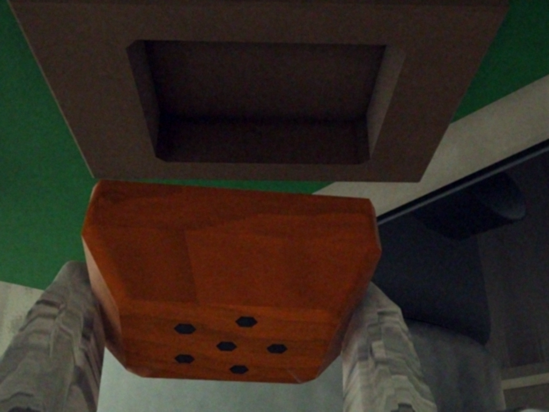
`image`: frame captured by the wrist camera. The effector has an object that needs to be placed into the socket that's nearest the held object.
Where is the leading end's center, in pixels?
(230, 250)
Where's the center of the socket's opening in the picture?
(265, 111)
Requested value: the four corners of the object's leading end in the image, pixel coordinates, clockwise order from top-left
(97, 171), (372, 192), (331, 309), (115, 298)
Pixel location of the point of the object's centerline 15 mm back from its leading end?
(227, 324)
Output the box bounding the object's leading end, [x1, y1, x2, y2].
[97, 171, 372, 309]
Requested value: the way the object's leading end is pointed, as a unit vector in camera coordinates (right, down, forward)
[-0.01, -0.74, 0.67]
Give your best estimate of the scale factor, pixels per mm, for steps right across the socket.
5.4
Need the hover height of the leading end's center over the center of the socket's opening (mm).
23.9 mm
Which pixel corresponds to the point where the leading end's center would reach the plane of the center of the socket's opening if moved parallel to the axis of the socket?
(234, 137)
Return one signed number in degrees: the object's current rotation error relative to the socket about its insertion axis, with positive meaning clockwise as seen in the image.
5.0
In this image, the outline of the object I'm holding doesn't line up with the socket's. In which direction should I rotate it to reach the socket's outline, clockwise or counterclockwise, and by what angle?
Counterclockwise, 5.0°.
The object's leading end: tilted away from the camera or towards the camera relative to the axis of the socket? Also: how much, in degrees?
Away, 15.2°
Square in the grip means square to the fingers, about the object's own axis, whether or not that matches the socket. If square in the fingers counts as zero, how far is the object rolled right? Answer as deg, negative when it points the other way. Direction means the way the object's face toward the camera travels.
+1.5
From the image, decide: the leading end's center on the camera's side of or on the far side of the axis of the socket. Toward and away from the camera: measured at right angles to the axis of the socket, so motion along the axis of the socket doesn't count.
Far side
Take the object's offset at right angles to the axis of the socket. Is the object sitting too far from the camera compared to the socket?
Yes
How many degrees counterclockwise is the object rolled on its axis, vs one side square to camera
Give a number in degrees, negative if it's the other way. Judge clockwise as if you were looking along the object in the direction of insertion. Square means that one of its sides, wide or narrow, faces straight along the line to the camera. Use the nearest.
-2.0
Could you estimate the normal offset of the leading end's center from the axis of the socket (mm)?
10.5 mm
